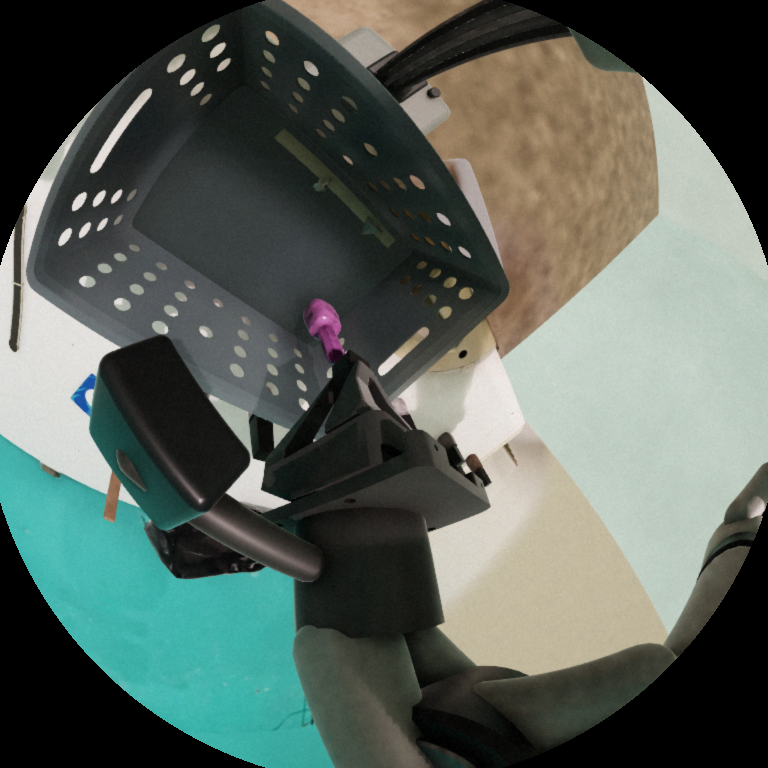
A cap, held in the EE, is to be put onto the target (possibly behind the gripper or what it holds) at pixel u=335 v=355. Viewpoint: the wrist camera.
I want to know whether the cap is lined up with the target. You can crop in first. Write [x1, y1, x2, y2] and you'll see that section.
[300, 310, 400, 410]
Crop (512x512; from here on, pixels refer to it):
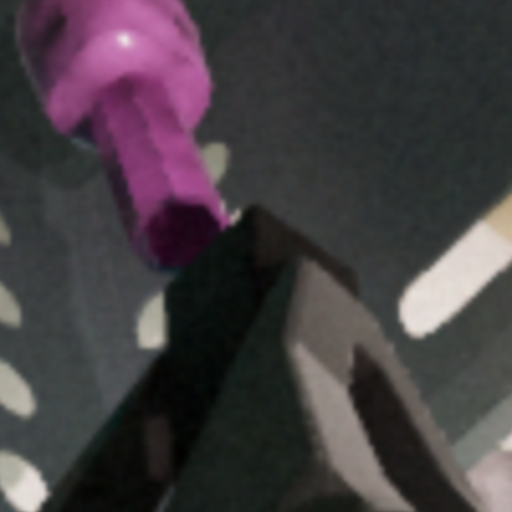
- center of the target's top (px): (181, 234)
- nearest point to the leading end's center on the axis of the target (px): (213, 317)
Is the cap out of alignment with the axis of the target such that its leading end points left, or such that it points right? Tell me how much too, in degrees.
right, 13 degrees
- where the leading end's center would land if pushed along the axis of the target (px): (225, 204)
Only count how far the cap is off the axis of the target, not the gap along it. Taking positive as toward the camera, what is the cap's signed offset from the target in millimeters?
+2.1 mm
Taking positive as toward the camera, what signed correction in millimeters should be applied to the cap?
-2.1 mm
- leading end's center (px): (261, 285)
